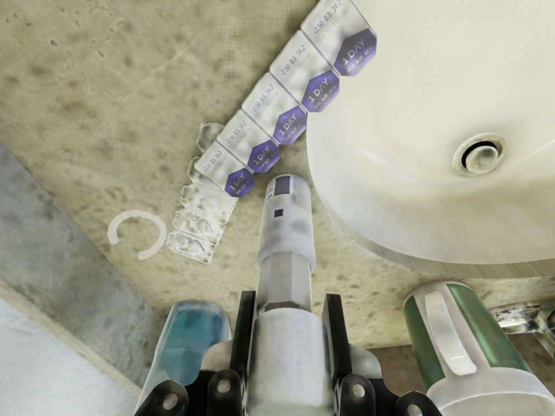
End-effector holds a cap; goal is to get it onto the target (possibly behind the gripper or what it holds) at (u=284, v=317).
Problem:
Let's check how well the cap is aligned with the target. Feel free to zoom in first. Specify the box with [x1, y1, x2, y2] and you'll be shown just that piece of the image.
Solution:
[200, 216, 400, 416]
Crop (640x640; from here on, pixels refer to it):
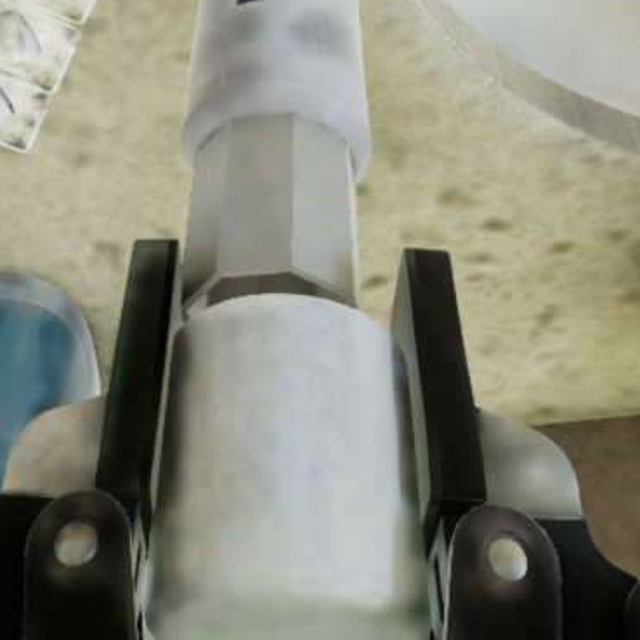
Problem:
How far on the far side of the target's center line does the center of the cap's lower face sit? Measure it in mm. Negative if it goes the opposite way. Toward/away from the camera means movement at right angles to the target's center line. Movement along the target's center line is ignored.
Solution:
-4
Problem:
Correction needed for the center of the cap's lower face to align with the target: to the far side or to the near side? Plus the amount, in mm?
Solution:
4 mm to the far side
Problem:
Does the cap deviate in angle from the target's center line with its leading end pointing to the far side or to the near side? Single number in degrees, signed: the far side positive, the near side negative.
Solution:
-1
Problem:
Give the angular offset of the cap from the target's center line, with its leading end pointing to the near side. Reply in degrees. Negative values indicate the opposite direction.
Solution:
+1
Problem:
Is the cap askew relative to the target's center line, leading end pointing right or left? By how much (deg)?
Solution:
0 degrees
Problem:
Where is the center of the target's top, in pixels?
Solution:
(270, 323)
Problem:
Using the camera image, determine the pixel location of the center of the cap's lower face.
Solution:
(286, 355)
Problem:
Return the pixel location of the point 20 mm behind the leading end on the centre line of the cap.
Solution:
(283, 495)
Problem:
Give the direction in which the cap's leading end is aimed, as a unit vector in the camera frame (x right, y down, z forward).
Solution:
[0.05, -0.60, 0.80]
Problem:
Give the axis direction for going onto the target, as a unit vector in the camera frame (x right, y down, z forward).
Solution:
[0.05, -0.59, 0.81]
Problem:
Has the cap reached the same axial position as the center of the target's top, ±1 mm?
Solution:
no
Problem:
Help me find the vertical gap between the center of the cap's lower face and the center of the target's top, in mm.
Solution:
8
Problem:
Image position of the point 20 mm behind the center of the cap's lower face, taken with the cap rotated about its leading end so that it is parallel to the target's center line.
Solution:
(284, 494)
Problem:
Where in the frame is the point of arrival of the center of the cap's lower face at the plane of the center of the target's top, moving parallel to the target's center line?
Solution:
(287, 310)
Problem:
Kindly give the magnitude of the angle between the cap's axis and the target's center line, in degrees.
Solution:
1
